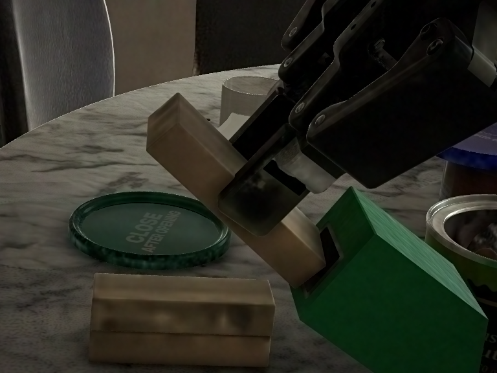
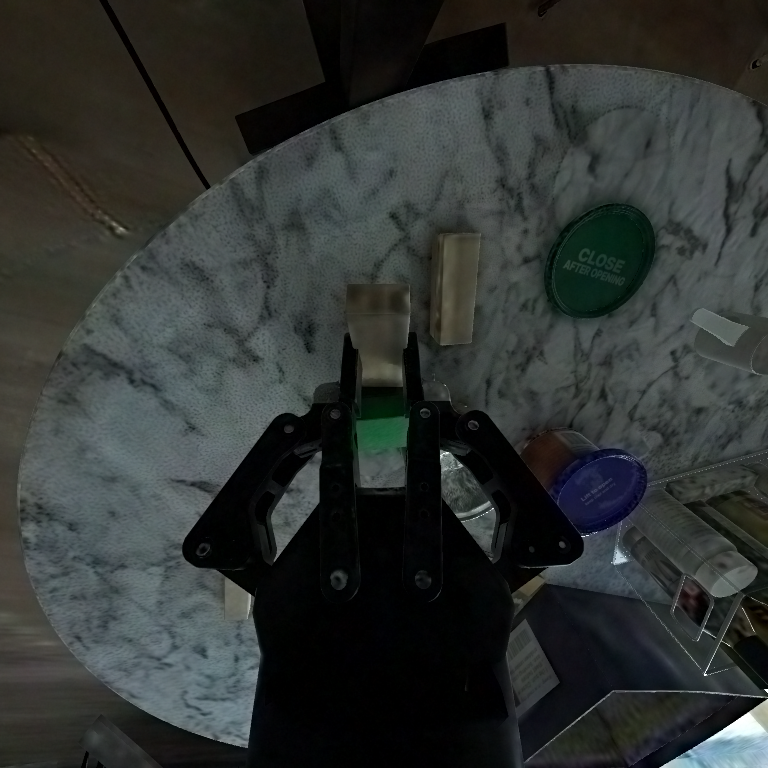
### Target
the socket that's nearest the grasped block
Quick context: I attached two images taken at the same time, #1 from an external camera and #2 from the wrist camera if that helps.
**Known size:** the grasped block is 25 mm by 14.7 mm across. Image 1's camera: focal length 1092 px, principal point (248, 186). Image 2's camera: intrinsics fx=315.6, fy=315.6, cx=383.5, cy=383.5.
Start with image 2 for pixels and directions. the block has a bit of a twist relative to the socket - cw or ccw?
cw

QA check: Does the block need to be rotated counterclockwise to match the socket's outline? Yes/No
Yes

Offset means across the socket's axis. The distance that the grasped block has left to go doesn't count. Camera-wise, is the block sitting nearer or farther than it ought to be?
farther

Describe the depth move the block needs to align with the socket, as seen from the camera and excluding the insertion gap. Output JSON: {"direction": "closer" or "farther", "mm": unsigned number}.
{"direction": "closer", "mm": 3}

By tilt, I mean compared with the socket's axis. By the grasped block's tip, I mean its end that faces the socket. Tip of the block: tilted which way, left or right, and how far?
3° to the right

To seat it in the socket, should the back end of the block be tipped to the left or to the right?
right

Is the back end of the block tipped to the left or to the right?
left

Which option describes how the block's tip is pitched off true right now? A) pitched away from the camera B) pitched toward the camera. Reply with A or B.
A

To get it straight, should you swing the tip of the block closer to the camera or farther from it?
closer

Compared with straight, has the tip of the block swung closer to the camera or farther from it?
farther

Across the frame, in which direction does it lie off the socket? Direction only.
right
